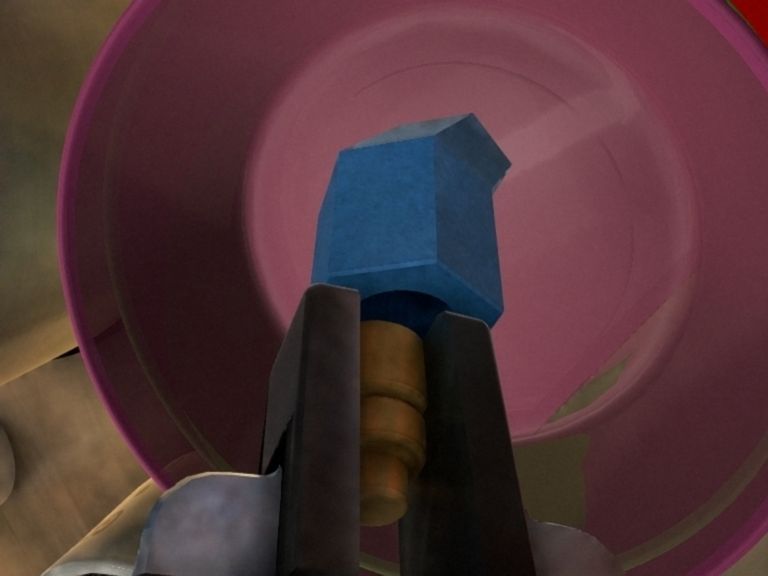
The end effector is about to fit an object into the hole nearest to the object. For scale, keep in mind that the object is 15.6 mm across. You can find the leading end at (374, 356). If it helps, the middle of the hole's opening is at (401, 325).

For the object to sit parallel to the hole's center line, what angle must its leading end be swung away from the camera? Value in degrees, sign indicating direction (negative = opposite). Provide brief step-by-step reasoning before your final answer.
If it were straight, the object would be seen about 57° from end-on
It's seen about 49° from end-on
Its rear end leans 57 - 49 = 8° toward the camera, so its leading end points away from the camera
=> -8
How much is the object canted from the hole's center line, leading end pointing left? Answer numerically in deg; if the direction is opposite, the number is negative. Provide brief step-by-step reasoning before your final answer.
Leading end at (374, 356)
20 mm back along its center line: (373, 479)
If it were straight, that would be at (368, 490)
The difference has a component of 4.6 px right
At about 8.11 px/mm, that's 4.6 / 8.11 = 0.6 mm
Its rear end leans asin(0.6 / 20) = 2° that way, so its leading end points left
=> 2
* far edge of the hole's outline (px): (400, 357)
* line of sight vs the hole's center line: 54°
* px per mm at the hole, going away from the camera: 4.0
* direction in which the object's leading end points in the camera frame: [-0.01, -0.68, 0.73]
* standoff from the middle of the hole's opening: 5.5 mm
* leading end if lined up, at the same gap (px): (401, 356)
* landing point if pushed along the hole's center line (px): (375, 324)
